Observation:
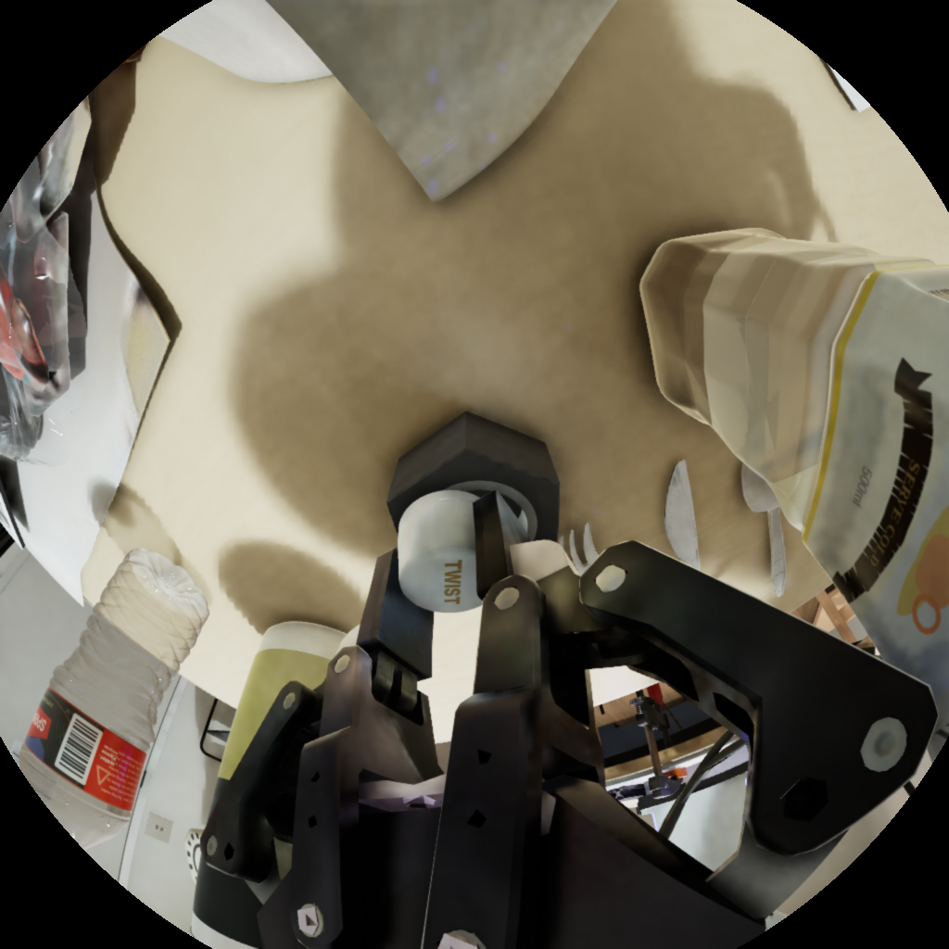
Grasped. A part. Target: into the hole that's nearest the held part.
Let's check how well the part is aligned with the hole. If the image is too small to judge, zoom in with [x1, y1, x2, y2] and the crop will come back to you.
[320, 400, 630, 710]
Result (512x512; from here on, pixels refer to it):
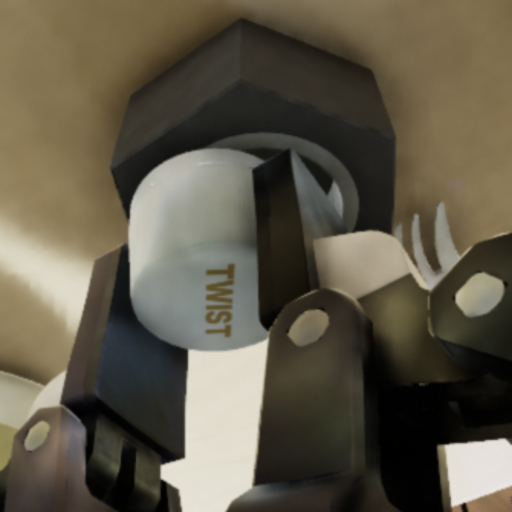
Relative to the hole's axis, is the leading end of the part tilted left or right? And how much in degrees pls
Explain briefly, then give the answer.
Leading end at (212, 216)
20 mm back along its center line: (218, 296)
If it were straight, that would be at (207, 296)
The difference has a component of 10.4 px right
At about 6.01 px/mm, that's 10.4 / 6.01 = 1.7 mm
Its rear end leans asin(1.7 / 20) = 5° that way, so its leading end points left
Final answer: 5 degrees left
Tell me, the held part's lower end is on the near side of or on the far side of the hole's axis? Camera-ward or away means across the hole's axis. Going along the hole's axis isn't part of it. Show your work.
Leading end at (212, 216), hole at (260, 217)
Gap along the axis ≈ 2.0 mm
Pushed straight in, it lands at (212, 209)
Its miss has a component of 7.4 px to the near side
Scale that way ≈ 3.85 px/mm
Offset = 7.4 / 3.85 = 1.9 mm
Final answer: Near side
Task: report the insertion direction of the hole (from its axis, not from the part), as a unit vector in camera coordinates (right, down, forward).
[-0.02, -0.55, 0.84]
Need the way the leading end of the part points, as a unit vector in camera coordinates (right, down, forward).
[-0.10, -0.56, 0.83]
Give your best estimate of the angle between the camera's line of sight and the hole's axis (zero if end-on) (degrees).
42
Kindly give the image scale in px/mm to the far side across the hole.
3.8
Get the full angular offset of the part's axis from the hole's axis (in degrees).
5
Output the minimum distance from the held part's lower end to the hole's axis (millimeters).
9.5
